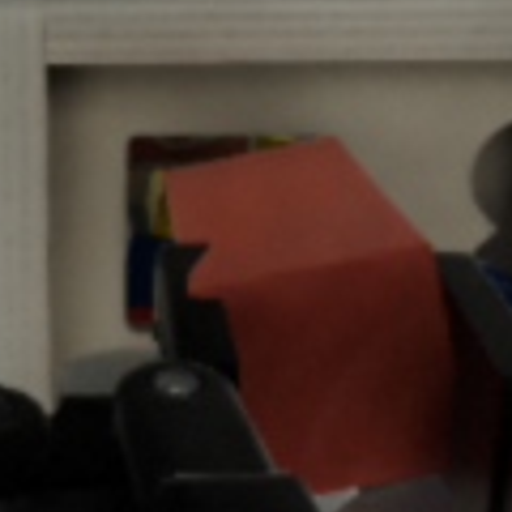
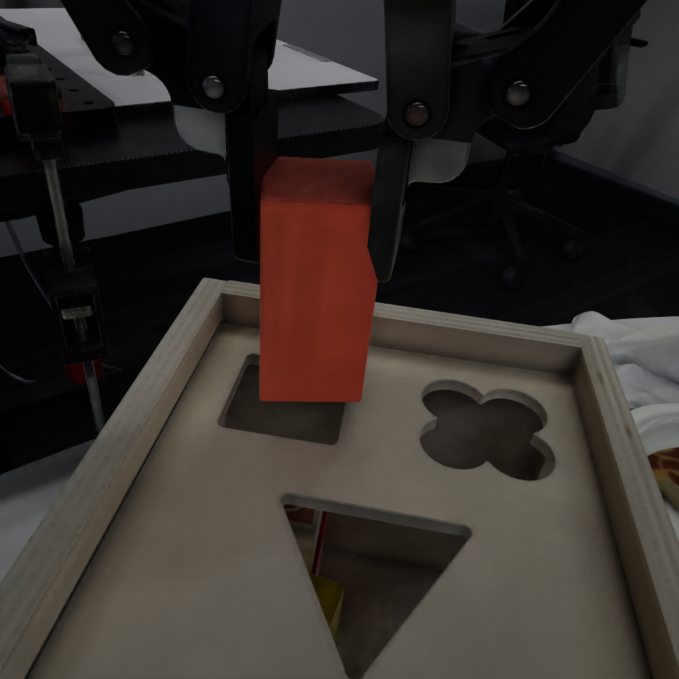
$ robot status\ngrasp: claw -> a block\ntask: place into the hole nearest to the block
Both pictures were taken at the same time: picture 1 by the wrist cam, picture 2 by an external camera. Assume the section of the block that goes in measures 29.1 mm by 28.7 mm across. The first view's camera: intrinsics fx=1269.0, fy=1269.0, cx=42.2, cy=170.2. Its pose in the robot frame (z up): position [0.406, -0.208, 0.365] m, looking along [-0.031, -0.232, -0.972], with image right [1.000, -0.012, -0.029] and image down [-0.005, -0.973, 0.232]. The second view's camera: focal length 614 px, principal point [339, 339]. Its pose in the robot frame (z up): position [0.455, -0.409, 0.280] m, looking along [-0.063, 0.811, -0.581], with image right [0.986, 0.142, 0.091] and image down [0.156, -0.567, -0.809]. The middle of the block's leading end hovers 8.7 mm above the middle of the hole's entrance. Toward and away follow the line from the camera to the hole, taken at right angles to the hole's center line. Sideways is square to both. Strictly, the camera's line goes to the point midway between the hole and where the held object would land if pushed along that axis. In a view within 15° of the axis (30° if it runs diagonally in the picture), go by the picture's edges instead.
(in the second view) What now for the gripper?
Turn the block 13.1° clockwise, as seen from its back end. Shift the block 0.55 cm to the left. Then slide it straight in.

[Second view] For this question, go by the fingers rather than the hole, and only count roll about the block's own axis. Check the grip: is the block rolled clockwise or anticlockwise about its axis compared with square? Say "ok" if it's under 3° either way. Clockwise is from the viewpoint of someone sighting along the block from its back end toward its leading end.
anticlockwise
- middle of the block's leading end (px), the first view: [265, 235]
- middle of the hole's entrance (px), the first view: [227, 235]
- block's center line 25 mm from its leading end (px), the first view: [287, 284]
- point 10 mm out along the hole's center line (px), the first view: [234, 252]
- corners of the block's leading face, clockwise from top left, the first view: [160, 170], [336, 130], [369, 298], [198, 335]
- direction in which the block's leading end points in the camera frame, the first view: [0.04, -0.24, 0.97]
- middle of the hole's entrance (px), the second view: [288, 395]
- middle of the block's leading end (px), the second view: [308, 371]
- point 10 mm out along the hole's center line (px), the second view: [290, 370]
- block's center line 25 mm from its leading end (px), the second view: [312, 300]
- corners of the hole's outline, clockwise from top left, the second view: [247, 353], [352, 370], [336, 446], [215, 425]
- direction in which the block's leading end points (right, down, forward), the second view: [-0.07, 0.81, 0.58]
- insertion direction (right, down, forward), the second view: [-0.09, 0.81, 0.58]
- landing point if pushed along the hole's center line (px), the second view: [306, 393]
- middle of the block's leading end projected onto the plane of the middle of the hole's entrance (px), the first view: [258, 220]
